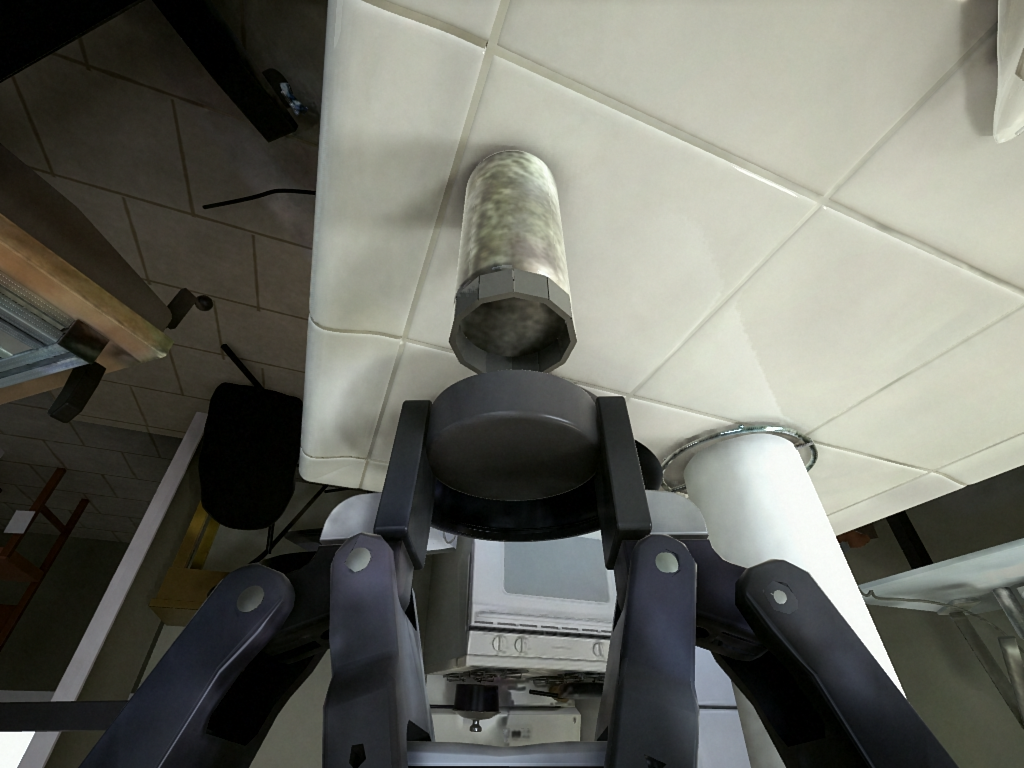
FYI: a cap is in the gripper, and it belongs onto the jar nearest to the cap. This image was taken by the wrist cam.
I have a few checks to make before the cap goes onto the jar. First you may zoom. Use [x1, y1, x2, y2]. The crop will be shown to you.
[360, 160, 670, 470]
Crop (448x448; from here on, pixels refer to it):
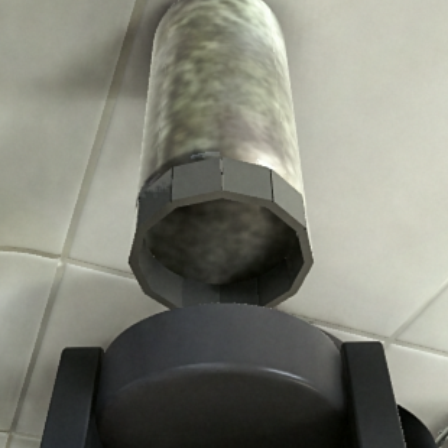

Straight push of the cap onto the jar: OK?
Yes. It's lined up and straight, so slide it straight on.

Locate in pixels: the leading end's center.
(222, 378)

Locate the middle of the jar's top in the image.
(220, 263)

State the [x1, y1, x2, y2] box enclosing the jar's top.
[129, 191, 313, 320]

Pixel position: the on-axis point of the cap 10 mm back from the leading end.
(222, 426)

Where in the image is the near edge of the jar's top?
(220, 191)

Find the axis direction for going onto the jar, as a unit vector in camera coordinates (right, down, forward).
[0.00, -0.79, 0.62]

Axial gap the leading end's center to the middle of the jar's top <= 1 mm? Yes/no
no

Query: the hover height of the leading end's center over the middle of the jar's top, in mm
29.4 mm

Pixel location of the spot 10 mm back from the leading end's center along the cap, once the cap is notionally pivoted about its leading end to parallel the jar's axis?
(222, 425)

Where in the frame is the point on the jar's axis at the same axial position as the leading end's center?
(221, 378)

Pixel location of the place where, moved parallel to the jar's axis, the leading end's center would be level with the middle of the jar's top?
(221, 263)

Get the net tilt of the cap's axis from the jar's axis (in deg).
0°
